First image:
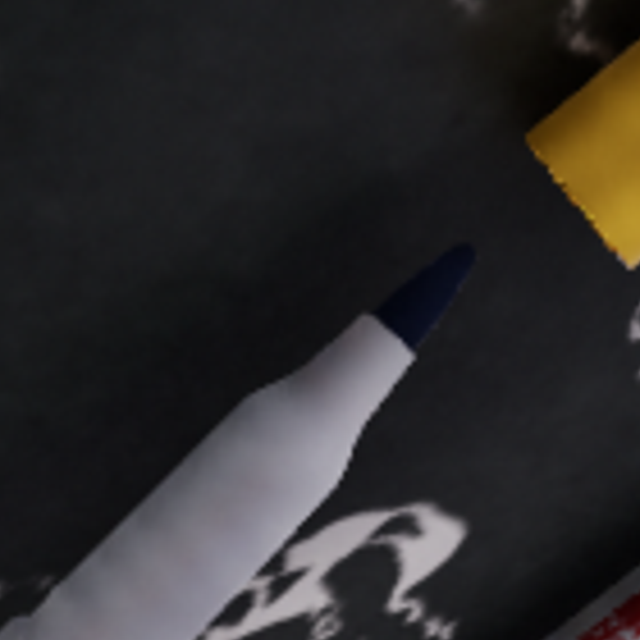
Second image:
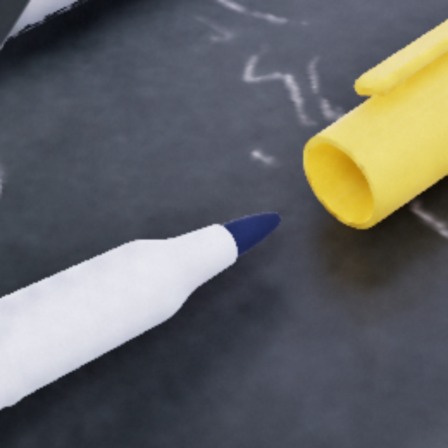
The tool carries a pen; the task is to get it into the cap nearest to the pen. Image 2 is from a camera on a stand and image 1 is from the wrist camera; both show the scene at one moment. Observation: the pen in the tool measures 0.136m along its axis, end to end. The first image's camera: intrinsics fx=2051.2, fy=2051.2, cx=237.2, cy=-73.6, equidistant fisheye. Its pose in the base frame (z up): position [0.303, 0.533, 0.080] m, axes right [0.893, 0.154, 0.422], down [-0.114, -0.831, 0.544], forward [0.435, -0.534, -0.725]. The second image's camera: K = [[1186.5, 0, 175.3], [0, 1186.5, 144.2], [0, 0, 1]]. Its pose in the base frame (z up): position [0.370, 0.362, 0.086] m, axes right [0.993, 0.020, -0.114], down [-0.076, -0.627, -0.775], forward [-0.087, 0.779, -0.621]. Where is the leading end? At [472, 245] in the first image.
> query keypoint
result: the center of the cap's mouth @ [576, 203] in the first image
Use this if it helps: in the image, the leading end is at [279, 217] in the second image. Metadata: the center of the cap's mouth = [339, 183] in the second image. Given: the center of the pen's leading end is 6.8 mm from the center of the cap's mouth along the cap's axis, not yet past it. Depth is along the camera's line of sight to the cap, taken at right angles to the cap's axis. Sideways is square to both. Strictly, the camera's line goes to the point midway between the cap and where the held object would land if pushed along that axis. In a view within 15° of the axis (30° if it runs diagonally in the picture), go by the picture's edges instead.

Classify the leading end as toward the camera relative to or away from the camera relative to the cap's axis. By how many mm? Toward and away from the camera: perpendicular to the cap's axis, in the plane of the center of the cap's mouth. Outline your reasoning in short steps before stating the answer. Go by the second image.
The second image: leading end at [279, 217], cap at [339, 183]
The first image: leading end at [472, 245], cap at [576, 203]
Let g be the gap along the axis, d the offset away from the second image's camera, and s the offset downward in the second image
s ≈ -0.7 mm
In the second image it looks 6.9 mm out along the axis: 0.85 g + 0.52 d = 6.9
In the first image it looks -2.0 mm across the axis (down is positive): -1.0 d - 0.09 s = -2.0
Solving: g = 6.9 mm, d = 2.1 mm
=> Away, 2.1 mm

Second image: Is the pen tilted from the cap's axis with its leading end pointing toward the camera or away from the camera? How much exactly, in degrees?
Away, 9°

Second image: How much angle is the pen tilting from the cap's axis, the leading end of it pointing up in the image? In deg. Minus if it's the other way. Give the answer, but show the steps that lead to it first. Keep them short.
Leading end at [279, 217]
20 mm back along its center line: [121, 293]
If it were straight, that would be at [123, 323]
The difference has a component of 25.7 px up in the image
At about 10.87 px/mm, that's 25.7 / 10.87 = 2.4 mm
Its rear end leans asin(2.4 / 20) = 7° that way, so its leading end points down in the image
=> -7
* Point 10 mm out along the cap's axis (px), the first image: [452, 302]
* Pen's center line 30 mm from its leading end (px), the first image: [147, 592]
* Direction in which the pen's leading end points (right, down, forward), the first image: [0.68, -0.72, 0.11]
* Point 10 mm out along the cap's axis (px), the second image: [267, 233]
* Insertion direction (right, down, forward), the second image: [0.76, -0.47, 0.44]
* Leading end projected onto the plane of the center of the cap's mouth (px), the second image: [326, 184]
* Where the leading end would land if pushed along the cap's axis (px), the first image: [556, 178]

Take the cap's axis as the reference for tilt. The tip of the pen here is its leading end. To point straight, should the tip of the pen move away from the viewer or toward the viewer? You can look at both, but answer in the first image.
toward

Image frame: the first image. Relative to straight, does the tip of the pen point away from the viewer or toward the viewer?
away

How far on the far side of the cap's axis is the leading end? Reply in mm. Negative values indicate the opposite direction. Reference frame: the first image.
-0.8
